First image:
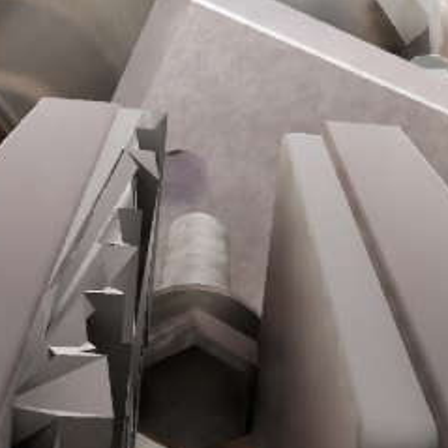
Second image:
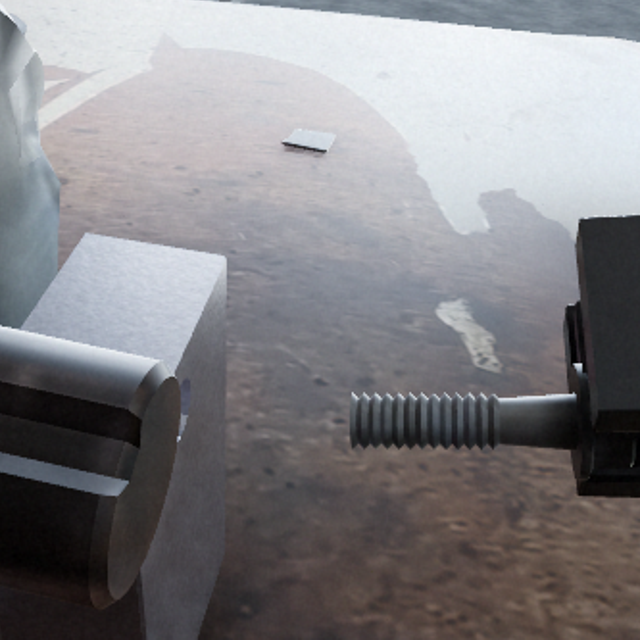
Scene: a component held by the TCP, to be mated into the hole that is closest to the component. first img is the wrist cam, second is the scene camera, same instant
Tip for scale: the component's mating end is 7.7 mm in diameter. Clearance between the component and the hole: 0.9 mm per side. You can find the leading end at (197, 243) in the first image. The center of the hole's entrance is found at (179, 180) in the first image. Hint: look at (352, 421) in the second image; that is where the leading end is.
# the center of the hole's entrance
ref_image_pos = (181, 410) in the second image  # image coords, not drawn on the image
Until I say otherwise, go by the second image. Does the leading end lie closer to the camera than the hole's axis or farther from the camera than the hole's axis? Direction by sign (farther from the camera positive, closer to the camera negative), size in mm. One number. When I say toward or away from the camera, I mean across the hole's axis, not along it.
1
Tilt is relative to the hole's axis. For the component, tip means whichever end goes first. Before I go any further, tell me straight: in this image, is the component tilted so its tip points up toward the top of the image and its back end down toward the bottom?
No
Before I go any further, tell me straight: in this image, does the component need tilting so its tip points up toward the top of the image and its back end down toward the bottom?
Yes
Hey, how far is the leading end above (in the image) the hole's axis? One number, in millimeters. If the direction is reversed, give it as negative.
3
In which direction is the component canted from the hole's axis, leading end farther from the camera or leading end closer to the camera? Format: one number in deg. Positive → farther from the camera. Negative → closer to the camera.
4
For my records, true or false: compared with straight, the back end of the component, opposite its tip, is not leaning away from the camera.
True
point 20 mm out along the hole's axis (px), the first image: (194, 248)
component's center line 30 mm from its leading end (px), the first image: (193, 360)
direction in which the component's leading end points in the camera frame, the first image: [0.02, -0.40, 0.92]
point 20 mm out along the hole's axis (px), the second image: (320, 436)
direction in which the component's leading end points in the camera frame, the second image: [-0.99, 0.02, 0.15]
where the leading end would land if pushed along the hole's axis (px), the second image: (186, 390)
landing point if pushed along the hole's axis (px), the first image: (178, 160)
